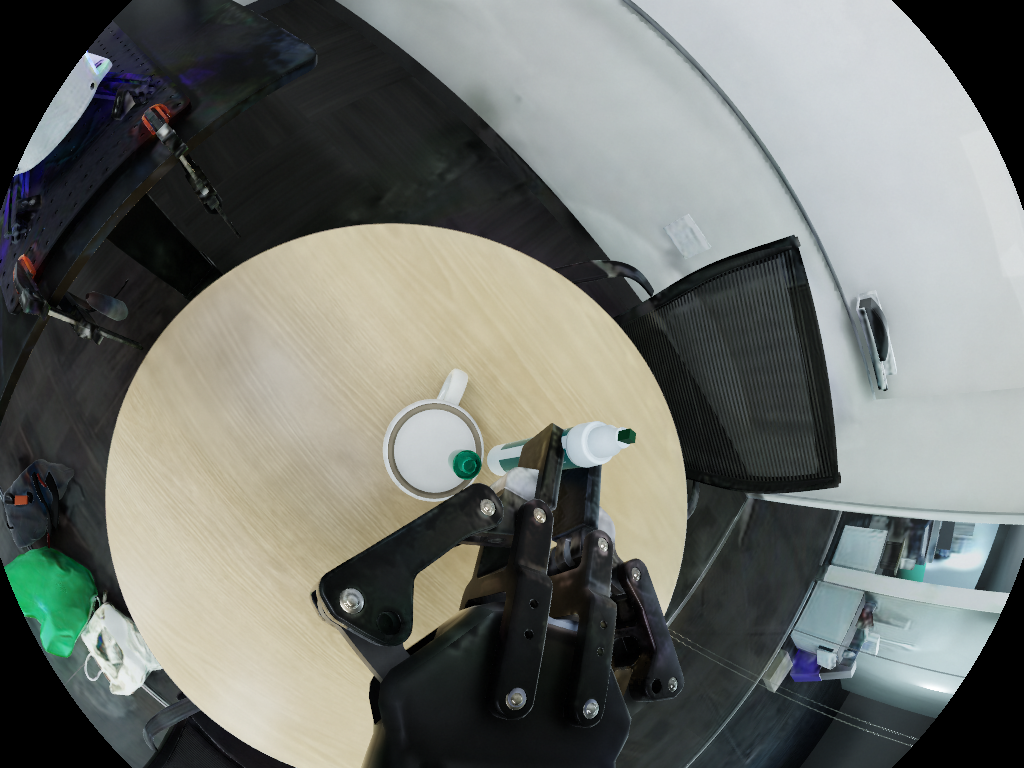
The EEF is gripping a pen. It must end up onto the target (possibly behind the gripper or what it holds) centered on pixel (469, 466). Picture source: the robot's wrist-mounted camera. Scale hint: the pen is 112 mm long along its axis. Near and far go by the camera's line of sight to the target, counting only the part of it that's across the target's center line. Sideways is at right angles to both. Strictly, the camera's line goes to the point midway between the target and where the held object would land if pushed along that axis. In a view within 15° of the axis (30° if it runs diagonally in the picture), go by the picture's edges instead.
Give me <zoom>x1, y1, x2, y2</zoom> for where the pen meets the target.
<zoom>450, 400, 560, 510</zoom>
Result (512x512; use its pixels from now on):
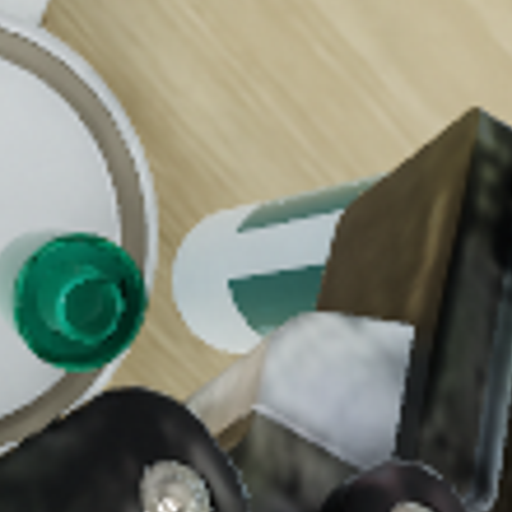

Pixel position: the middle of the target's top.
(90, 308)

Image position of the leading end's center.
(238, 281)

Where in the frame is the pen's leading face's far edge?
(300, 307)

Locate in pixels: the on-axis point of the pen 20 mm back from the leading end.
(305, 270)

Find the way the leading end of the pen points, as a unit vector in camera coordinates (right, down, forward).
[-0.41, 0.25, 0.88]

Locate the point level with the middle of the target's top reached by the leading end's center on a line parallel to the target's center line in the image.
(202, 269)

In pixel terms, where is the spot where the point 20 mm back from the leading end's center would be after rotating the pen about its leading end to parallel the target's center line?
(298, 301)

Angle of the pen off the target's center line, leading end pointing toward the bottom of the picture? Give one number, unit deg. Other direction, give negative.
10.6

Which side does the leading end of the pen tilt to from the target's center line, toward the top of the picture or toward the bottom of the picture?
down

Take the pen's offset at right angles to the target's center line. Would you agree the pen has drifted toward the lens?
No
